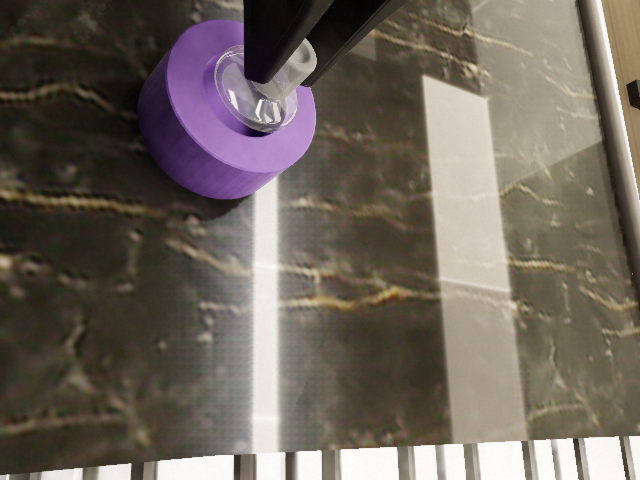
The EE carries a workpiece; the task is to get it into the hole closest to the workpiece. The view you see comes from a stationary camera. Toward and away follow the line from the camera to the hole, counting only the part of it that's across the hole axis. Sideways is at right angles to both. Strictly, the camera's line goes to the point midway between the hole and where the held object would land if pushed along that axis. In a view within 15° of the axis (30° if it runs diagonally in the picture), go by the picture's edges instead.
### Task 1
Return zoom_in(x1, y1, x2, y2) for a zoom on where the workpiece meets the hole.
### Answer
zoom_in(200, 10, 380, 190)
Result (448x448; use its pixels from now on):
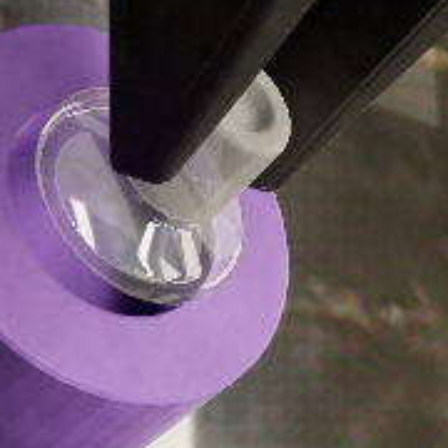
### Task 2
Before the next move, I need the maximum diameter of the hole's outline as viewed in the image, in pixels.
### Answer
241 px
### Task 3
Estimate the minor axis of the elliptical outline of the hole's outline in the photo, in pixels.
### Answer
179 px
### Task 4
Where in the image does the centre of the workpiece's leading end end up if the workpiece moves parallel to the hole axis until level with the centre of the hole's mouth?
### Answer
(119, 217)
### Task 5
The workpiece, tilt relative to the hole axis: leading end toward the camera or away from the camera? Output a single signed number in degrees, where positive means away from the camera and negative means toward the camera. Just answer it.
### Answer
-8
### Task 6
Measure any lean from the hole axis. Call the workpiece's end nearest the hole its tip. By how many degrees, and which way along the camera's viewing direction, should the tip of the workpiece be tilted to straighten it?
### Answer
8° away from the camera
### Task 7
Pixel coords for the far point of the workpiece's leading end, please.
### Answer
(183, 152)
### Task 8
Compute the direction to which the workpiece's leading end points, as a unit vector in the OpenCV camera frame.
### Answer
[-0.62, 0.38, 0.69]
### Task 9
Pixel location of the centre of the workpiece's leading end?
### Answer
(132, 205)
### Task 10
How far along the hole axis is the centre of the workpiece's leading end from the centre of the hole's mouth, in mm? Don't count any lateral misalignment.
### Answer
4.2 mm
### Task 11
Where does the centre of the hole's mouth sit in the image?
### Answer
(113, 208)
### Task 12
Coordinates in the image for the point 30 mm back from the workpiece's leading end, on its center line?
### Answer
(242, 101)
